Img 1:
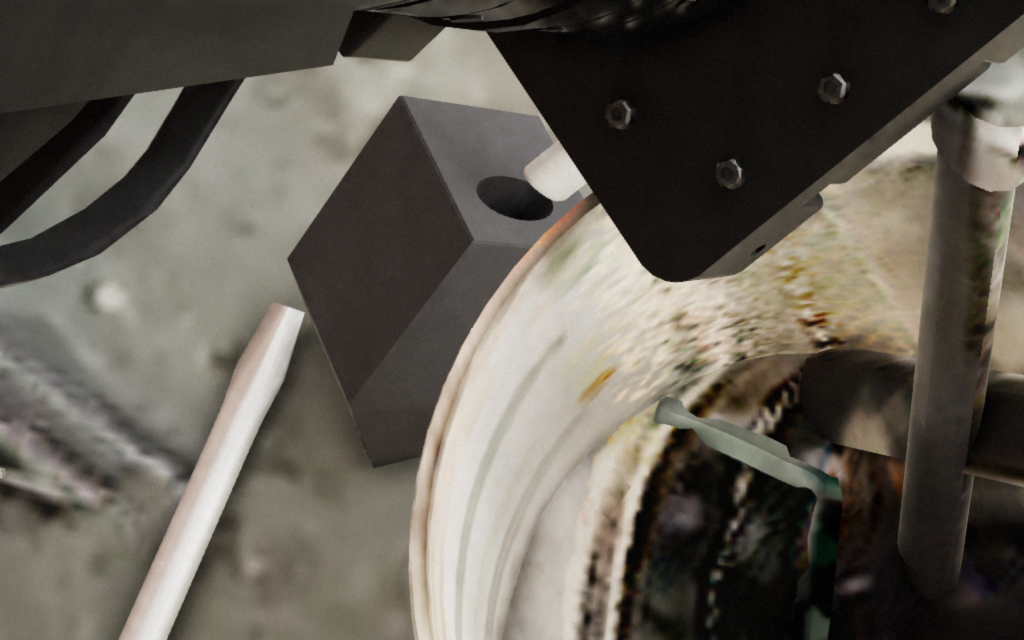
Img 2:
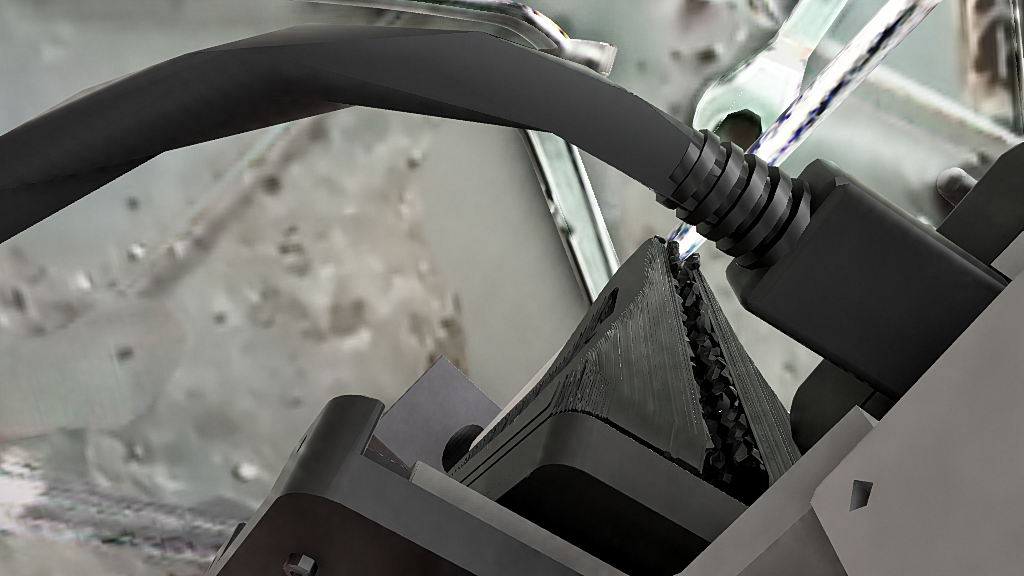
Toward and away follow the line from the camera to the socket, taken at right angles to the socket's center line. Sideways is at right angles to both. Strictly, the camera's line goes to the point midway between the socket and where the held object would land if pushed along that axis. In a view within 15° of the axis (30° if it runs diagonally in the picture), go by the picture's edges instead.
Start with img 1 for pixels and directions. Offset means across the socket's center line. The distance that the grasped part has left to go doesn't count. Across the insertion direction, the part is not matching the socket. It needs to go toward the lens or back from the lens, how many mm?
Back from the lens, 2.1 mm.
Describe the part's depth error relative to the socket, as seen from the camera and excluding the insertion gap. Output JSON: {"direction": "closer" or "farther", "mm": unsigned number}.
{"direction": "closer", "mm": 2.1}
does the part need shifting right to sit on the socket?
no
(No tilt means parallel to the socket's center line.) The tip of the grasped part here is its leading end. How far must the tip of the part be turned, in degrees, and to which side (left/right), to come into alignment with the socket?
13 degrees, right
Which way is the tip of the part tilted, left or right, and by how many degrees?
Left, 13 degrees
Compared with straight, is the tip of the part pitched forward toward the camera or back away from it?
The tip is pitched forward toward the camera.
